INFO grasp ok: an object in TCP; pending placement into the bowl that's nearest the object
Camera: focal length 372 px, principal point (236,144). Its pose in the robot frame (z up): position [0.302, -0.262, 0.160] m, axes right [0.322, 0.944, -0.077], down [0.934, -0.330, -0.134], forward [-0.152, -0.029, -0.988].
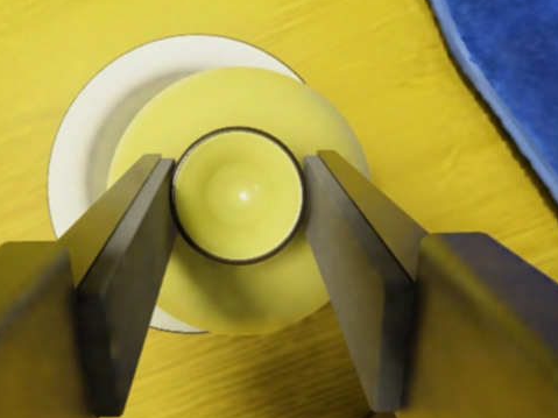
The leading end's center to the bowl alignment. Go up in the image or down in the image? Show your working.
Leading end at (238,194), bowl at (190,176)
Gap along the axis ≈ 4.4 mm
Pushed straight in, it lands at (239,194)
Its miss has a component of 18.2 px down in the image
Scale that way ≈ 3.34 px/mm
Offset = 18.2 / 3.34 = 5.4 mm
So: up
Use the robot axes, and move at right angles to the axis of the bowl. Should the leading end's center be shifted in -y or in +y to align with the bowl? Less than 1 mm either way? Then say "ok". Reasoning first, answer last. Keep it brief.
Move right ≈ -14.9 mm, along [0.32, 0.95, 0.00]
Move down in the image ≈ -5.5 mm, along [0.95, -0.32, 0.00]
y: -14.9 × 0.95 + -5.5 × -0.32 = -12.4 mm
So: -y
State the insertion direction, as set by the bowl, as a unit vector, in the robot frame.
[0.00, 0.00, -1.00]
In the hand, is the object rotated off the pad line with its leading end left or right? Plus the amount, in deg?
1 degree right
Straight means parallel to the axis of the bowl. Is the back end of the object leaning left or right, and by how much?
Right, 4°
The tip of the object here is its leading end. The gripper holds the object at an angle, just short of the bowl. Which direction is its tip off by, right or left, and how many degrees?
Left, 4 degrees
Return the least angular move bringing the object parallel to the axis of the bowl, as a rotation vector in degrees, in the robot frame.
[3, -1, 0]
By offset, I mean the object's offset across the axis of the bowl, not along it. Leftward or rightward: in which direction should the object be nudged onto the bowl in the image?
Leftward
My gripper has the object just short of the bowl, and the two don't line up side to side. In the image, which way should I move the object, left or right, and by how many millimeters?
Left, 14.9 mm
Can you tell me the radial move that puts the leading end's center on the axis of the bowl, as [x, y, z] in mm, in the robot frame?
[-10.0, -12.3, 0.0]
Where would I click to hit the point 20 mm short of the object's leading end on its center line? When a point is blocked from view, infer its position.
(238,194)
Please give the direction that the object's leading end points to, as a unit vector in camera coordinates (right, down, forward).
[0.01, 0.13, 0.99]
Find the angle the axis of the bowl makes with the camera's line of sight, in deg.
12
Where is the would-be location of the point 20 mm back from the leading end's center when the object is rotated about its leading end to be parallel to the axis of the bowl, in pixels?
(232,194)
